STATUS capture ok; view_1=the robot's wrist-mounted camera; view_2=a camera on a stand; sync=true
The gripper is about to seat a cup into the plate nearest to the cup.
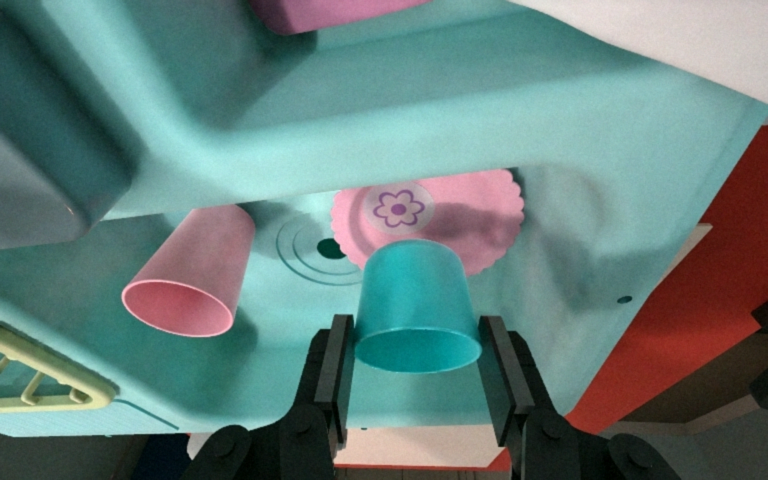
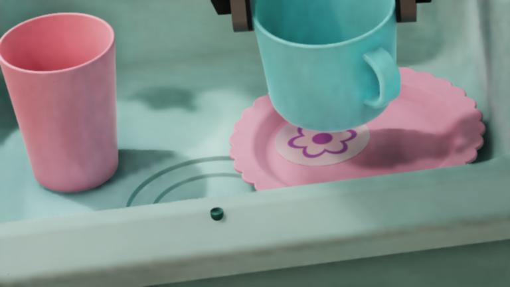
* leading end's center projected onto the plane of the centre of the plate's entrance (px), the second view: [337, 142]
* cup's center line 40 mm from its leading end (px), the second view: [324, 6]
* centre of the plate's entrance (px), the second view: [350, 135]
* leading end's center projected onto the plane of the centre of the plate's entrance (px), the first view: [411, 235]
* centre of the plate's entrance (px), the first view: [421, 228]
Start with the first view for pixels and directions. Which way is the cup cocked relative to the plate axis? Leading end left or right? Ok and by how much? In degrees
right, 1°
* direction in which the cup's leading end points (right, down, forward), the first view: [0.02, -0.79, 0.61]
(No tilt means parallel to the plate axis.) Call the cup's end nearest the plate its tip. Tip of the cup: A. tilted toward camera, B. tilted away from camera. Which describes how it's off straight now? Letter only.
A
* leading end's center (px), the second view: [333, 99]
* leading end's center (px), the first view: [412, 262]
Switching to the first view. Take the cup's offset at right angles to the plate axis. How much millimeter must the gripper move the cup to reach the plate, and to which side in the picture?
4.9 mm to the right
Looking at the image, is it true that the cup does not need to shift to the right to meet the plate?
No
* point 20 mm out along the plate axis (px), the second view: [346, 87]
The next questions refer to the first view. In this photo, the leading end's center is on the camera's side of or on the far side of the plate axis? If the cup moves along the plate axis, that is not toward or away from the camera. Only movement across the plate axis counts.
far side
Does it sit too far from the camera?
Yes.
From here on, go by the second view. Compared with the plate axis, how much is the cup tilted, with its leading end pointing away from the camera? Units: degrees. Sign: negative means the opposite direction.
6
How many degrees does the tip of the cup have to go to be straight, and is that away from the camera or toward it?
6°, toward the camera
